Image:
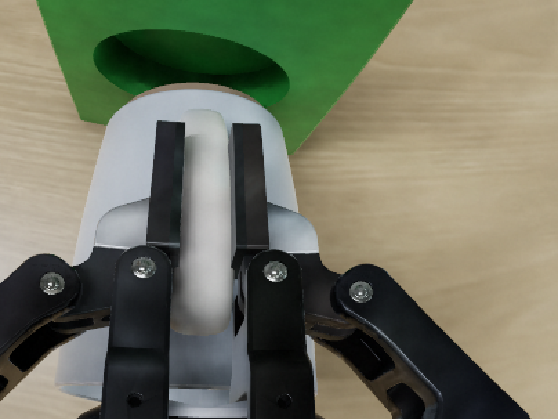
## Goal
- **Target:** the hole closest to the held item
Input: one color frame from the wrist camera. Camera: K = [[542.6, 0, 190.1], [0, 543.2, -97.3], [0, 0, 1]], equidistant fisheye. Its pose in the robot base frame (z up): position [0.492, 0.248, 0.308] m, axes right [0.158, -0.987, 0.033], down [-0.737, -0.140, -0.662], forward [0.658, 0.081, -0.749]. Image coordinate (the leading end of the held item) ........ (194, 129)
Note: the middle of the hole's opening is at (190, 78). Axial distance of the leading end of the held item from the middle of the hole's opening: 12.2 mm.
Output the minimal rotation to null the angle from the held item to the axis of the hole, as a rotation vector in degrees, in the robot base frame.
[0, -17, -7]

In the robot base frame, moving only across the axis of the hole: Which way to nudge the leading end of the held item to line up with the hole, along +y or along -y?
+y
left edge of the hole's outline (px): (93, 60)

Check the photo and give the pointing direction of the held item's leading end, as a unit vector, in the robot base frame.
[0.95, 0.12, -0.29]

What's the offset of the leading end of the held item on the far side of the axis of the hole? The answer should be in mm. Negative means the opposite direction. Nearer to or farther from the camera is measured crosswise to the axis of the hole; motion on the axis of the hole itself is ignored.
30.9

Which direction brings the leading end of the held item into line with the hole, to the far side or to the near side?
near side
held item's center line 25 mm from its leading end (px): (193, 175)

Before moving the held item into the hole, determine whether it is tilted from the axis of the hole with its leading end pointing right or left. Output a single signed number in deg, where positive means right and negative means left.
-6.3

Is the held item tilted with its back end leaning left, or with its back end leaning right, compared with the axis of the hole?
right

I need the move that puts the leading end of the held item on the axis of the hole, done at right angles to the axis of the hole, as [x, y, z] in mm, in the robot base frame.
[0.0, 5.0, 31.0]
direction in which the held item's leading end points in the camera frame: [0.03, -0.53, 0.85]

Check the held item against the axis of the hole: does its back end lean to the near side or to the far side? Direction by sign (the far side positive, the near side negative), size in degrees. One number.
-16.9
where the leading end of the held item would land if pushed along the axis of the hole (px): (198, 105)
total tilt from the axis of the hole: 18.0°
